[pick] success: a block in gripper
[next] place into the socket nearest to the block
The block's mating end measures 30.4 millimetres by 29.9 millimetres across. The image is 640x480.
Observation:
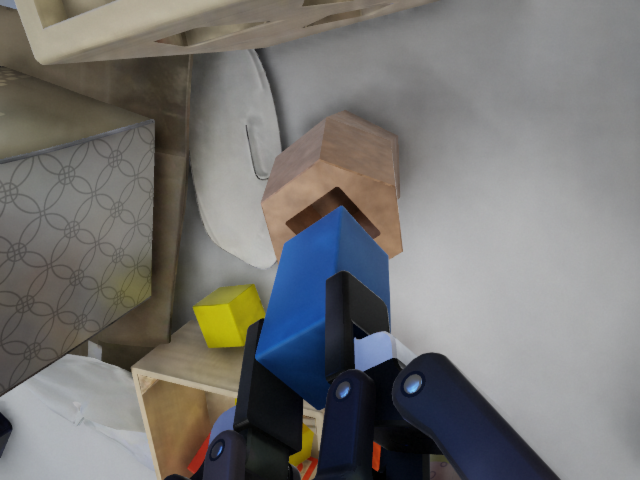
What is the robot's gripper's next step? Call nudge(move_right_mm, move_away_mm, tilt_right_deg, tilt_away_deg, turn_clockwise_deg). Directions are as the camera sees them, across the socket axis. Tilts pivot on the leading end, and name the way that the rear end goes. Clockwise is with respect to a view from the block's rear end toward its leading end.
nudge(-2.1, 8.9, 1, -1, 0)
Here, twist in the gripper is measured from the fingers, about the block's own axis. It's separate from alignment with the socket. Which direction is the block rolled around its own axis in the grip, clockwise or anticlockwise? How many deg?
0 degrees
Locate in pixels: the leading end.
[336, 249]
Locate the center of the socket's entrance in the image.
[333, 228]
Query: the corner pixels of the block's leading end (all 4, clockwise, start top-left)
[282, 243], [341, 203], [390, 256], [331, 290]
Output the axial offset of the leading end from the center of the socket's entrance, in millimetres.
28.5 mm
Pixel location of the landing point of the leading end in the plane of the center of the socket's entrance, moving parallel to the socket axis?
[339, 211]
